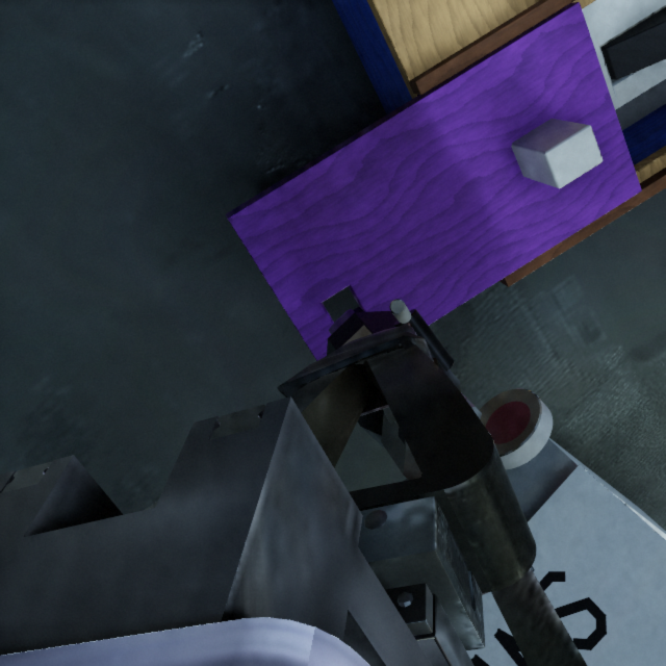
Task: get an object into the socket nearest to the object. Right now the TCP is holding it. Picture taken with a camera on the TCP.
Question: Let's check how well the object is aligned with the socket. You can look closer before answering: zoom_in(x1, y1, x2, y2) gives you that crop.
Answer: zoom_in(250, 240, 370, 360)
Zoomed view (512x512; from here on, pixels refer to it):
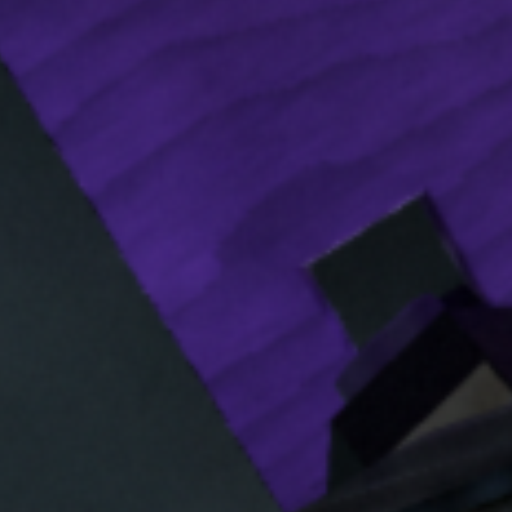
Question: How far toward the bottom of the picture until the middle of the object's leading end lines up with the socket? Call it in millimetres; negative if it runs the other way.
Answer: +1.7
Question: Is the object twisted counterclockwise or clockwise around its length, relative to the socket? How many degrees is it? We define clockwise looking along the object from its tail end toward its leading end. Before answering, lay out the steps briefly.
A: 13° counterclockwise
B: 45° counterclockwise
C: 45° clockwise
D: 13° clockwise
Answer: Across its leading end, its midline runs from (369, 399) to (446, 324)
Matched to the socket, that would run from (362, 390) to (452, 333)
So it's rolled about 13° counterclockwise
=> A
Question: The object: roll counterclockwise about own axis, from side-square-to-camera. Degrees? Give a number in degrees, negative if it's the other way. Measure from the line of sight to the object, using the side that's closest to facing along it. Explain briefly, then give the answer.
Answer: Across its leading end, its midline runs from (369, 399) to (446, 324)
Square to the camera, that would run from (366, 396) to (448, 327)
So it's rolled about 5° counterclockwise
=> +5
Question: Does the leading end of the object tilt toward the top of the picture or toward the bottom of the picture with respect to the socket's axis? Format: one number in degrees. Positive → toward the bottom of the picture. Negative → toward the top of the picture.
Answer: 0
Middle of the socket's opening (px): (398, 286)
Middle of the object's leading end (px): (407, 361)
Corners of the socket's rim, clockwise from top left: (305, 267), (426, 192), (489, 305), (371, 379)
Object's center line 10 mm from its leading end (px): (446, 409)
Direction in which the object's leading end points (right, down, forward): [-0.27, -0.35, 0.90]
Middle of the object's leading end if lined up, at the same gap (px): (474, 375)
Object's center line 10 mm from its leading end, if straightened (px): (445, 408)
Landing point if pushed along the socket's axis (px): (336, 272)
